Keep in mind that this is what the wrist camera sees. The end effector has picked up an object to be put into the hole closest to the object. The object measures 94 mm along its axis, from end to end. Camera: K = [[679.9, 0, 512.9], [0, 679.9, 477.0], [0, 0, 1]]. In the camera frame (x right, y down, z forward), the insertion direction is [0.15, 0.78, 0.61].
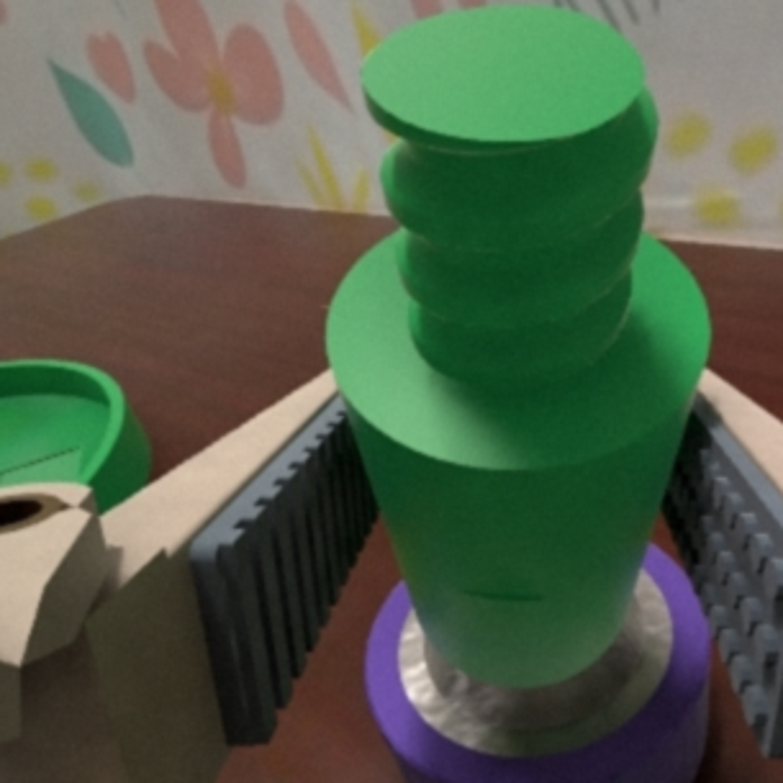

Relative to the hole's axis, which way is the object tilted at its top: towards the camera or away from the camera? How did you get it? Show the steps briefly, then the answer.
If it were straight, the object would be seen about 44° from end-on
It's seen about 26° from end-on
Its top leans 44 - 26 = 18° towards the camera, so its lower end points away from the camera
Answer: Towards

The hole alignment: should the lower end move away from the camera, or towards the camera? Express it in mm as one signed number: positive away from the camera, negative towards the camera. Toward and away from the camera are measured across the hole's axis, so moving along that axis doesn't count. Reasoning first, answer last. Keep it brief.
Lower end at (520, 578), hole at (532, 628)
Gap along the axis ≈ 11.3 mm
Pushed straight in, it lands at (528, 616)
Its miss has a component of 12.4 px away from the camera
Scale that way ≈ 3.88 px/mm
Offset = 12.4 / 3.88 = 3.2 mm
Answer: -3.2

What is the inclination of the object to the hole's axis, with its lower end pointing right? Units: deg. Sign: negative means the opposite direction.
-5
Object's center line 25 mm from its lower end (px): (520, 510)
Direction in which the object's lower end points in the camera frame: [0.02, 0.56, 0.83]
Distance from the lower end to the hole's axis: 3.2 mm
